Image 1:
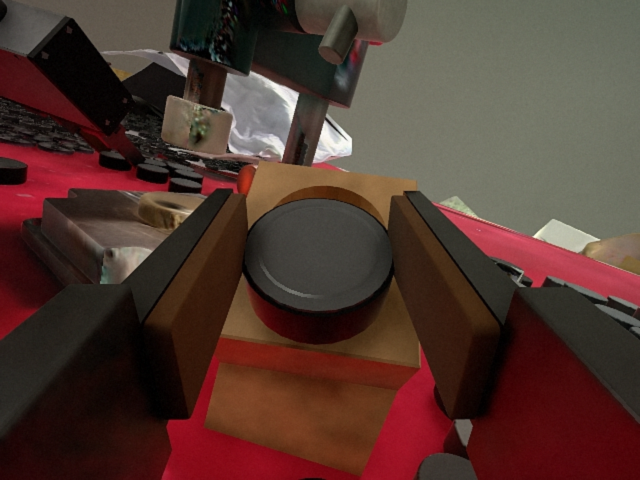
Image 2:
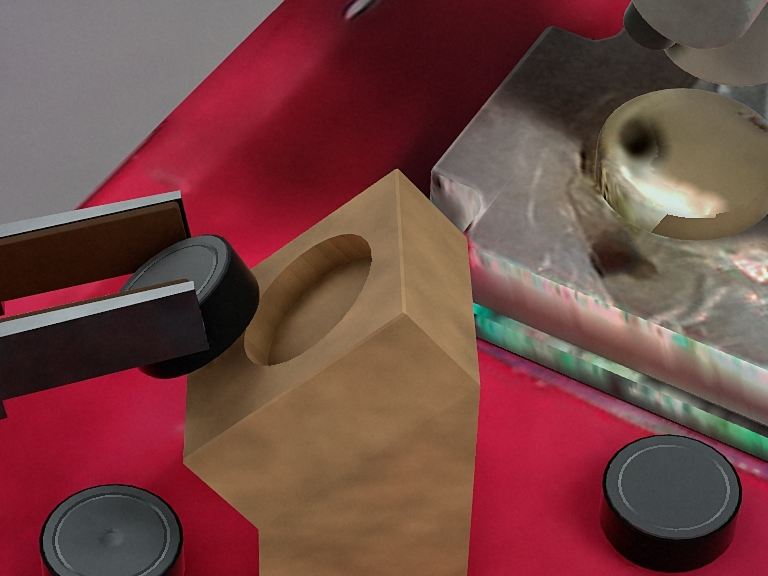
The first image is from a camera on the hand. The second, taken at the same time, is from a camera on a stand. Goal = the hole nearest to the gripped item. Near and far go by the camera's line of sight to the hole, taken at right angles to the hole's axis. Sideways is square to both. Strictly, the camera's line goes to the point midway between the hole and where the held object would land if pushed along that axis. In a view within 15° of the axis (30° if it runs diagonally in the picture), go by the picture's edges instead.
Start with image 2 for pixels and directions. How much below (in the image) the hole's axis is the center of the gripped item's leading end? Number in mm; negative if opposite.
21.7

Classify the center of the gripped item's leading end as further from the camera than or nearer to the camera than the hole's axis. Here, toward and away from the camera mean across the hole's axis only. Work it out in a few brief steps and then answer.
Image 2: leading end at [200, 327], hole at [307, 299]
Image 1: leading end at [317, 283], hole at [325, 230]
Let g be the gap along the axis, d the offset away from image 2's camera, and s the offset downward in image 2
s ≈ 21.7 mm
In image 2 it looks 13.5 mm out along the axis: 0.89 g + 0.46 d - 0.01 s = 13.5
In image 1 it looks -0.9 mm across the axis (right is positive): -0.92 d + 0.39 s = -0.9
Solving: g = 10.2 mm, d = 10.2 mm
Answer: Further

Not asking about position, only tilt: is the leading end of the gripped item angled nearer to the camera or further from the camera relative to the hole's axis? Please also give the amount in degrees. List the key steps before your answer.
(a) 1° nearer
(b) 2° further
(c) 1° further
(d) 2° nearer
If it were straight, the gripped item would be seen about 64° from end-on
It's seen about 62° from end-on
Its tail end leans 64 - 62 = 2° nearer to the camera, so its leading end points further from the camera
Answer: b

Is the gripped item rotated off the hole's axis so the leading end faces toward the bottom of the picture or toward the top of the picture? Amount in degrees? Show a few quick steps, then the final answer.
Leading end at [200, 327]
10 mm back along its center line: [176, 297]
If it were straight, that would be at [171, 301]
The difference has a component of 6.0 px toward the top of the picture
At about 4.33 px/mm, that's 6.0 / 4.33 = 1.4 mm
Its tail end leans asin(1.4 / 10) = 8° that way, so its leading end points toward the bottom of the picture
Answer: Down, 8°
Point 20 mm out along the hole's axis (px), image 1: [329, 187]
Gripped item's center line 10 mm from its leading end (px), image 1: [318, 258]
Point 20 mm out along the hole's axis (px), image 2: [250, 245]
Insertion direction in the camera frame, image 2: [0.63, 0.61, 0.47]
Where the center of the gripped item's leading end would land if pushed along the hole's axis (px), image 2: [229, 353]
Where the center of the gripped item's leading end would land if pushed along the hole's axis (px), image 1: [316, 300]
